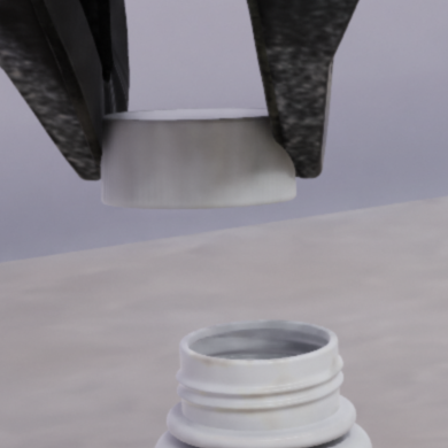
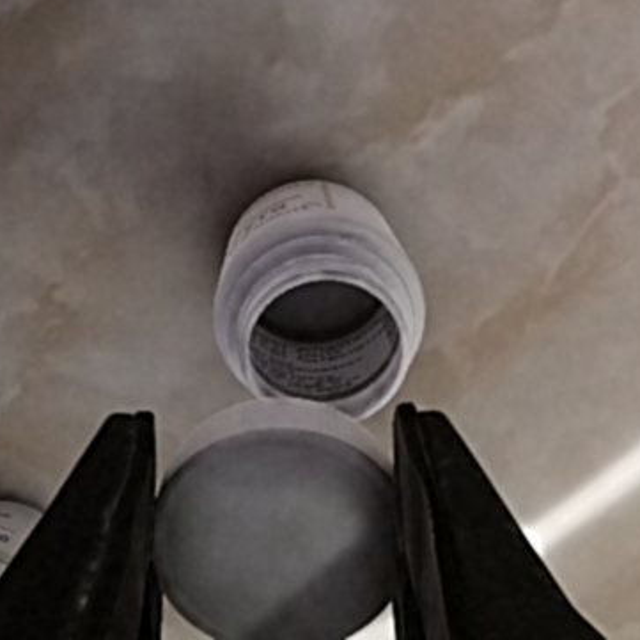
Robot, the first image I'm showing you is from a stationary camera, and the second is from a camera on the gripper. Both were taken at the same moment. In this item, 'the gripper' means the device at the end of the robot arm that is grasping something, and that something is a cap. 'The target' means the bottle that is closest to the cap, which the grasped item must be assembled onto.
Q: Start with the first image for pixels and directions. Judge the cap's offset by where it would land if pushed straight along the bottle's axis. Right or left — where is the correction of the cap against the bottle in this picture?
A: Right
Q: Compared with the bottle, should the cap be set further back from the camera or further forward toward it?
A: Further back
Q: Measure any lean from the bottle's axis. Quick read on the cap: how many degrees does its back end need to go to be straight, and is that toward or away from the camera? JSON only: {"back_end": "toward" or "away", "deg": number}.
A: {"back_end": "toward", "deg": 7.2}
